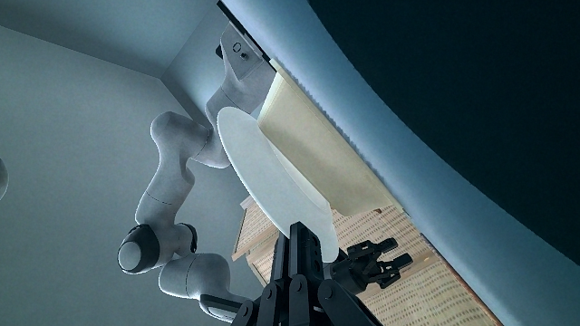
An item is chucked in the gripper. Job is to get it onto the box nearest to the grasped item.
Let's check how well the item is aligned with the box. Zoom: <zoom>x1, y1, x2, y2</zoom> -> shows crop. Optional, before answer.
<zoom>230, 60, 410, 240</zoom>
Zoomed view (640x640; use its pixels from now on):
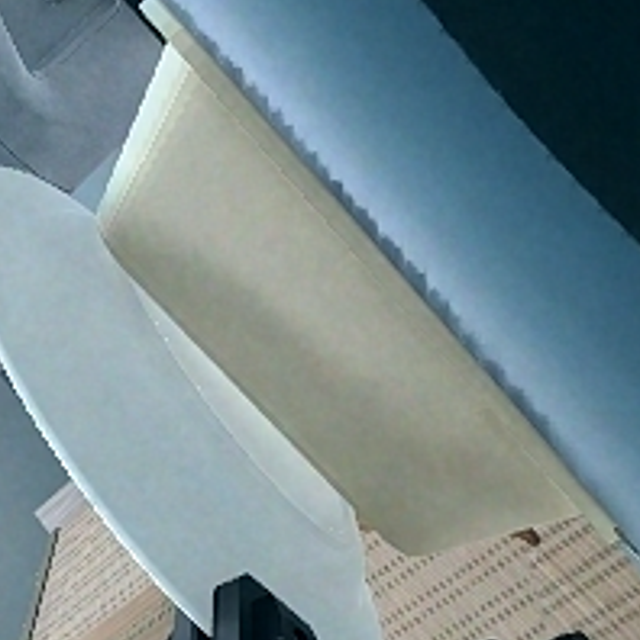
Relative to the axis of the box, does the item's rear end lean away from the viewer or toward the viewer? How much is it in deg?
4 degrees toward
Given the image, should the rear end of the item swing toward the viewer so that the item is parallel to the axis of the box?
no
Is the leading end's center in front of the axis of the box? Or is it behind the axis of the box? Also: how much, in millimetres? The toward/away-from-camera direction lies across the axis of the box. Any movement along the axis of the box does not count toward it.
Hard to tell from this view: probably between 16 mm in front and 4 mm behind. I'd look again from closer, or from another side.
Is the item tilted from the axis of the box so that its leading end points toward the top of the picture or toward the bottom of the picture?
down
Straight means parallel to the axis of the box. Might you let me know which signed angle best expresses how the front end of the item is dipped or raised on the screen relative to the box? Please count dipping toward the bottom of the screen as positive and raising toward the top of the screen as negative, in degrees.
+4°
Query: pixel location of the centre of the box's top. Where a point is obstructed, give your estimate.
(259, 370)
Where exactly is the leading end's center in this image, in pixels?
(245, 379)
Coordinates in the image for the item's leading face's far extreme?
(265, 361)
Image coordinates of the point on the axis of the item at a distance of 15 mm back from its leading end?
(210, 404)
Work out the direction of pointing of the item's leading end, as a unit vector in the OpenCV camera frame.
[0.78, -0.59, -0.21]
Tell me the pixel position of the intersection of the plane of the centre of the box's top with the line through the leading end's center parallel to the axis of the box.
(258, 367)
